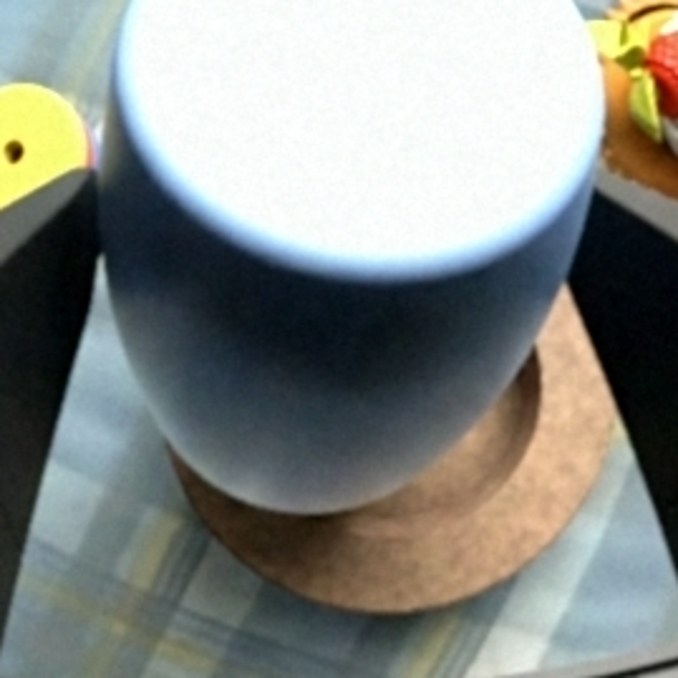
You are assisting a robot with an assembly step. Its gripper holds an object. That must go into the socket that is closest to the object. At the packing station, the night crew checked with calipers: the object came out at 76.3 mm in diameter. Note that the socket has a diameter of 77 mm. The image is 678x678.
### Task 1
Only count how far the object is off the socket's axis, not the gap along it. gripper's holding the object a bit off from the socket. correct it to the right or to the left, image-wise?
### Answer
to the right

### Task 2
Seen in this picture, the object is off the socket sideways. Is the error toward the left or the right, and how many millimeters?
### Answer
Toward the left, 20 mm

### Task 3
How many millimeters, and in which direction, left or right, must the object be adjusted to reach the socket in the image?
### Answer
20 mm, right

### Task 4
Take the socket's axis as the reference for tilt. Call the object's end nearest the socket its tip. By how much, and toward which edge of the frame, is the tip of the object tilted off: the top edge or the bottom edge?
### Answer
17° toward the bottom edge

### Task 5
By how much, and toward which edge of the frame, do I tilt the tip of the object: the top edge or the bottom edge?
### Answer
17° toward the top edge

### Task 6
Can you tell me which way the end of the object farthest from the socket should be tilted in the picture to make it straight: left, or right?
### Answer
Left

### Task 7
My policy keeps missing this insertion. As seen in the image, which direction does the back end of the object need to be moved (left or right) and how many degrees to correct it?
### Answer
Left, 6 degrees

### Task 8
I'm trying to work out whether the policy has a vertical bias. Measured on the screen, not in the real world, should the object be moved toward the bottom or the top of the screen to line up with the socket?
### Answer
Bottom
